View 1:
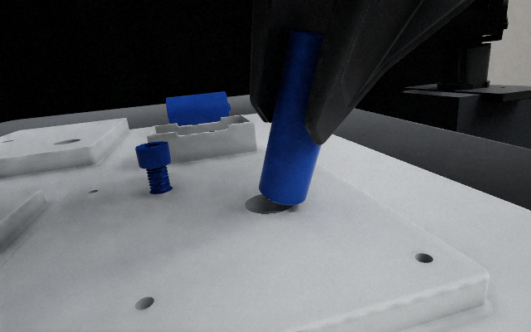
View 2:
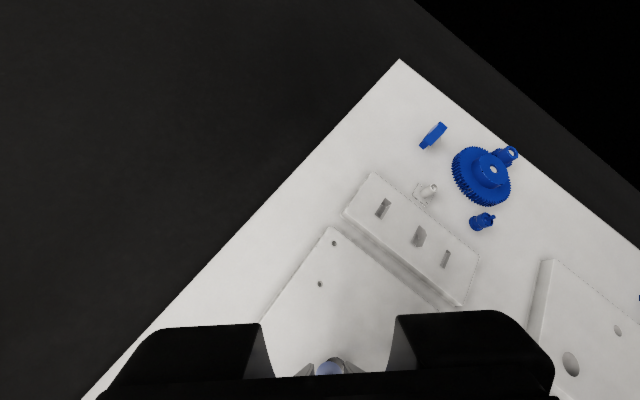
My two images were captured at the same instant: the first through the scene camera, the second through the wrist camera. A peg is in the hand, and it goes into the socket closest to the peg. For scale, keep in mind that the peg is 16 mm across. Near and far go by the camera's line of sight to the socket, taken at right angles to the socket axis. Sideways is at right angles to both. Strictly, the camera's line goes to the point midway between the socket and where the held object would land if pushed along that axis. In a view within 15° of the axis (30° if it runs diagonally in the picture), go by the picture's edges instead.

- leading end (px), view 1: (282,191)
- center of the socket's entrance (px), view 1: (269,202)
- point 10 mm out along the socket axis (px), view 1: (267,174)
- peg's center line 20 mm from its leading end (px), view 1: (296,136)
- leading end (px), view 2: (329,376)
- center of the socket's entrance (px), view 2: (334,373)
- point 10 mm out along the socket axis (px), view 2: (340,376)
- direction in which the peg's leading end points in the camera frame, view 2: [0.01, 0.35, 0.94]
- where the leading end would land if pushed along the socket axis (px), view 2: (326,375)
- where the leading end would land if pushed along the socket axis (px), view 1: (283,204)
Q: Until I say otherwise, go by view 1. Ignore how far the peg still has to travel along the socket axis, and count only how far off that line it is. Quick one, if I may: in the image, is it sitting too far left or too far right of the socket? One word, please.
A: right
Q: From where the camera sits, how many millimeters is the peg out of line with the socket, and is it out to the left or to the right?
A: 4.5 mm, to the right
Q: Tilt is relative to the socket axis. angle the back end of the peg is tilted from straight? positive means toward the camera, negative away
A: +10°
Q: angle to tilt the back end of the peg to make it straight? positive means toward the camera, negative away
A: -10°
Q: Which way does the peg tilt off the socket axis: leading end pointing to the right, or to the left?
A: left
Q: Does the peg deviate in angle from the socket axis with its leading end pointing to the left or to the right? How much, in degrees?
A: 16 degrees left
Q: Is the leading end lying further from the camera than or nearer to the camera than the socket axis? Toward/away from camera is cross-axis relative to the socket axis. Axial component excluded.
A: nearer
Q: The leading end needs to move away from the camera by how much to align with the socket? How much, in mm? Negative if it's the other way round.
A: 2.8
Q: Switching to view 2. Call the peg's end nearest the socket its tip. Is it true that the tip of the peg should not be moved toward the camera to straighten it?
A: No
